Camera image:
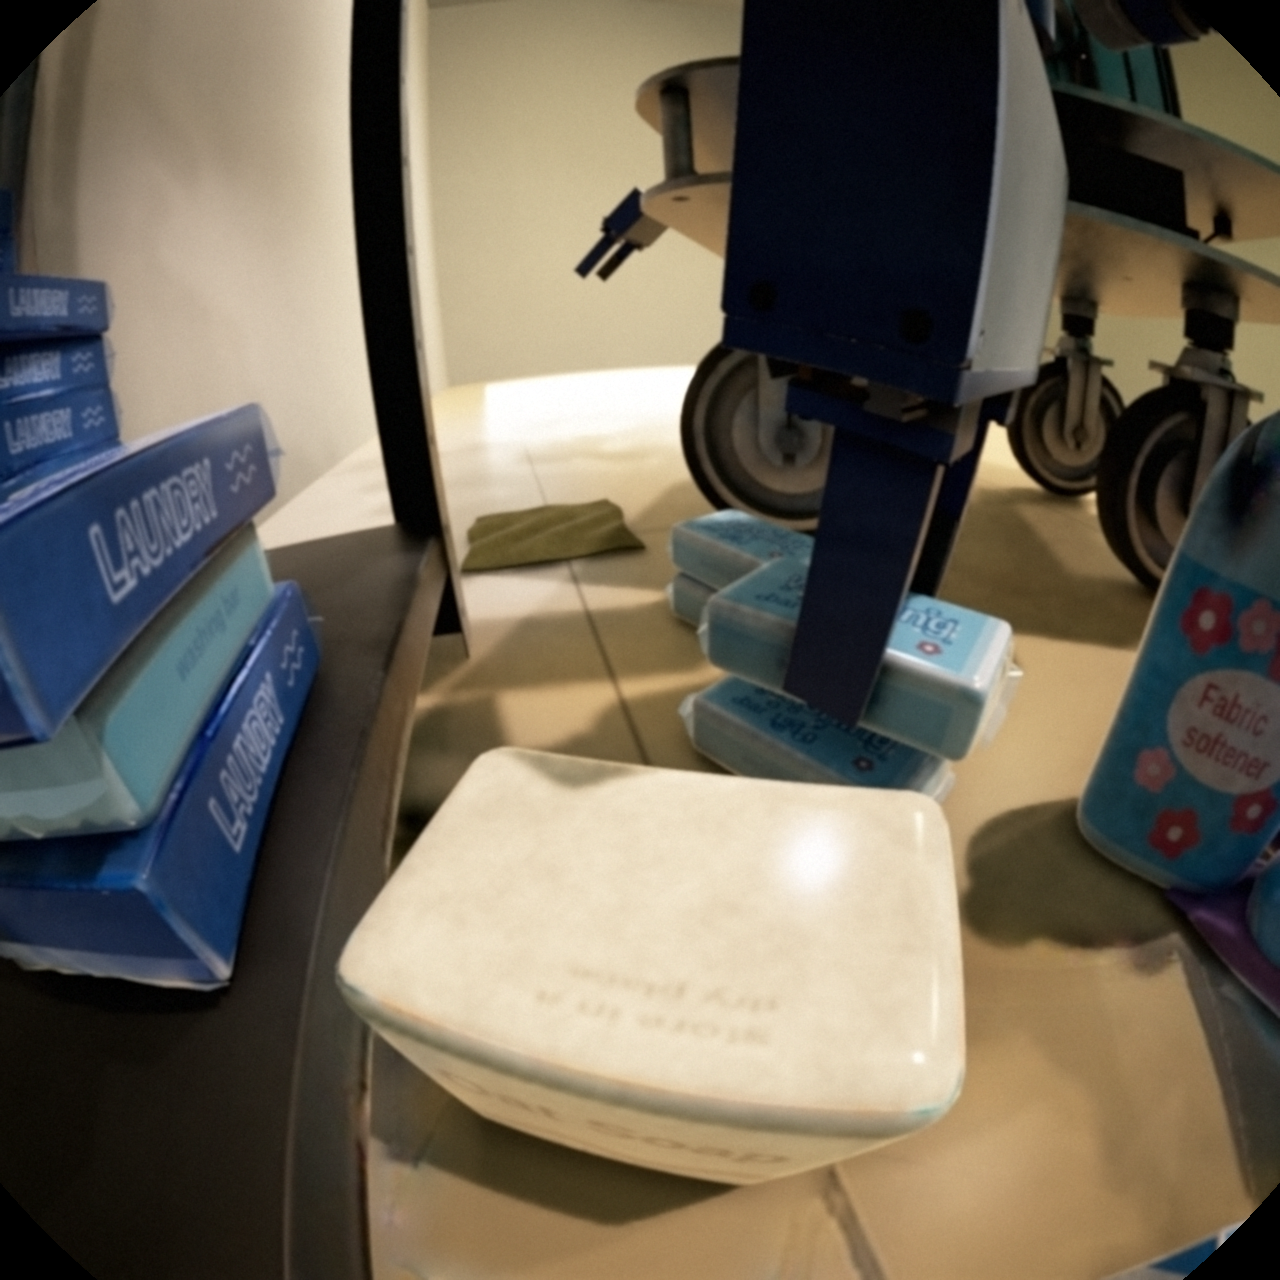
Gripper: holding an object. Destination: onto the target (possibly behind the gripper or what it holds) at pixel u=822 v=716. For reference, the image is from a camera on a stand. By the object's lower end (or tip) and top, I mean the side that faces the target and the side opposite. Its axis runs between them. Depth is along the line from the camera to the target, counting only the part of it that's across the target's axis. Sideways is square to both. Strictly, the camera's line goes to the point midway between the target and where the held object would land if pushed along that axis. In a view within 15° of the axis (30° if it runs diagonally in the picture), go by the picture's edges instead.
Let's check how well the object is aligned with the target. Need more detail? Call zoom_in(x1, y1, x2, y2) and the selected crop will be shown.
zoom_in(650, 530, 1120, 1000)
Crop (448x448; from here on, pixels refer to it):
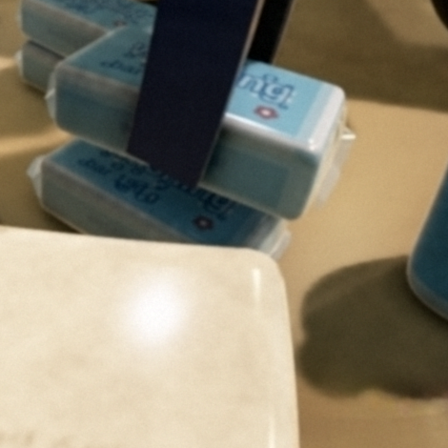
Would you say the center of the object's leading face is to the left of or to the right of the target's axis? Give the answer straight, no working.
right
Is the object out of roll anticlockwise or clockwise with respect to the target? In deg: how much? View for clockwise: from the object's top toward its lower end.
7 deg anticlockwise
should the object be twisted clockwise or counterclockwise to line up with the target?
clockwise
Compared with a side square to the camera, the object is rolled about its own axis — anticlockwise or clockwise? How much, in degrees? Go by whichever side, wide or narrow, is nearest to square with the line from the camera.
19 deg clockwise
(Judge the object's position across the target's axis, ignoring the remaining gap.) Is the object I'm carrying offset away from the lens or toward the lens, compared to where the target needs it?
It's offset toward the lens.
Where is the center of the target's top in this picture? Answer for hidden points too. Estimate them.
(164, 178)
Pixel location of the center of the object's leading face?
(194, 143)
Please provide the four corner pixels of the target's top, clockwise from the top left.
(40, 156), (110, 114), (289, 198), (235, 265)
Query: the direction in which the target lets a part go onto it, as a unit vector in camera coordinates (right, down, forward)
[0.05, 0.87, 0.50]
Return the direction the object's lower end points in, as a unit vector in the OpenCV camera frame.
[0.06, 0.87, 0.50]
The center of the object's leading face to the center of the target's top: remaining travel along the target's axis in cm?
2.29 cm
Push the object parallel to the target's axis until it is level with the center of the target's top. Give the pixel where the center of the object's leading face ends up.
(185, 191)
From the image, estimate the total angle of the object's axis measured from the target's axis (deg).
0
